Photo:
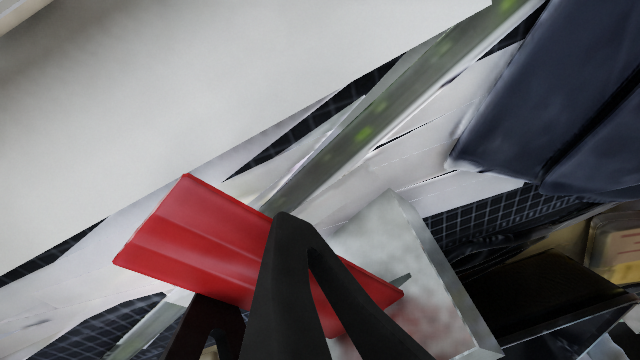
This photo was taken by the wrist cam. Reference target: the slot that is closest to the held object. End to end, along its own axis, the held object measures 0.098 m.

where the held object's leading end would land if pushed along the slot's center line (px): (367, 317)
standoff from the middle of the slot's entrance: 1.0 mm
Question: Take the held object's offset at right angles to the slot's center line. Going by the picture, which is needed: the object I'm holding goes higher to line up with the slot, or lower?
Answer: higher
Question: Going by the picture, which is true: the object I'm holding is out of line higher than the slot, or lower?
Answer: lower
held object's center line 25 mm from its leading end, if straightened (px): (328, 306)
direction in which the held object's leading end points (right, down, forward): [0.72, 0.50, 0.49]
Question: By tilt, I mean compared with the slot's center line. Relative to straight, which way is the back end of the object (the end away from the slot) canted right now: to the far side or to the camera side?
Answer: Far side
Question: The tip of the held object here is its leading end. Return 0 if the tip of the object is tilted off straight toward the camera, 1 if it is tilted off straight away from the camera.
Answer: 0
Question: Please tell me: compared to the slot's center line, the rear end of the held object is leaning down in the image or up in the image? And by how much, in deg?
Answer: 5° up
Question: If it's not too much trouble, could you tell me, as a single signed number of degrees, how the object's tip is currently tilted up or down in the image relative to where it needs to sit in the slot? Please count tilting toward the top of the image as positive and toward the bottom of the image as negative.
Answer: -5°
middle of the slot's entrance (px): (371, 299)
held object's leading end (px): (366, 317)
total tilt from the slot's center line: 7°
